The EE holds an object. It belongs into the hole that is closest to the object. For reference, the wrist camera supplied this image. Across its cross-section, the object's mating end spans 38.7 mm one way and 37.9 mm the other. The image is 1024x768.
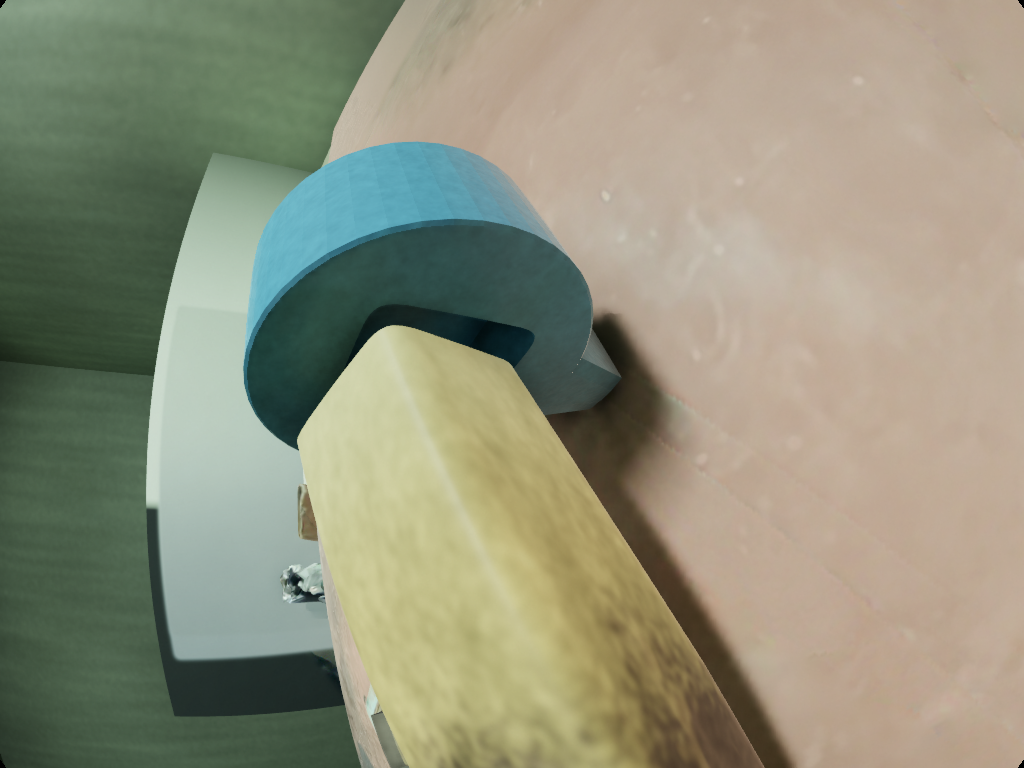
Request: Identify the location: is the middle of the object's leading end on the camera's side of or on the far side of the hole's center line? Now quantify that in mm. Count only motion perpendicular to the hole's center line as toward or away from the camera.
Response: camera's side, 3 mm
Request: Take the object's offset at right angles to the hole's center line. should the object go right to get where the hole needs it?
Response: yes
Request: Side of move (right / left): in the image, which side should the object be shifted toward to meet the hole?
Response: Right
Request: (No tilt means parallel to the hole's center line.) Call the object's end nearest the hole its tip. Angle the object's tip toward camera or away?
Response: away
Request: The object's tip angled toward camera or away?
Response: toward
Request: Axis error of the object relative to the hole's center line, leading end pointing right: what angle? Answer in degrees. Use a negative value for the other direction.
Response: -7.0
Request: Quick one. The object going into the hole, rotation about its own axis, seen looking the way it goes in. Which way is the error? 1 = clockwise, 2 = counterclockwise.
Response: 1
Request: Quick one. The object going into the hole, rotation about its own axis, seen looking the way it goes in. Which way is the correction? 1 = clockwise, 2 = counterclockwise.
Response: 2
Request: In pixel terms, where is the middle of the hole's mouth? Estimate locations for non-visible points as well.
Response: (428, 378)
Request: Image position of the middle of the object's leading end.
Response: (403, 395)
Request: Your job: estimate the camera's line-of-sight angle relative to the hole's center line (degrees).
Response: 53.6°
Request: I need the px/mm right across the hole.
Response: 4.4
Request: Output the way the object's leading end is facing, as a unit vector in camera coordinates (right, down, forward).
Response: [-0.45, -0.76, 0.47]
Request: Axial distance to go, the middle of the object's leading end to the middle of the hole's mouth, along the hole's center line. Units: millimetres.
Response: 5 mm
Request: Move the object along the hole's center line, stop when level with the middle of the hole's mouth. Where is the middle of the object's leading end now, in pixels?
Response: (399, 377)
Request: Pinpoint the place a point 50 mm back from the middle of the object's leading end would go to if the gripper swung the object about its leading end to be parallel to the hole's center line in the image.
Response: (474, 635)
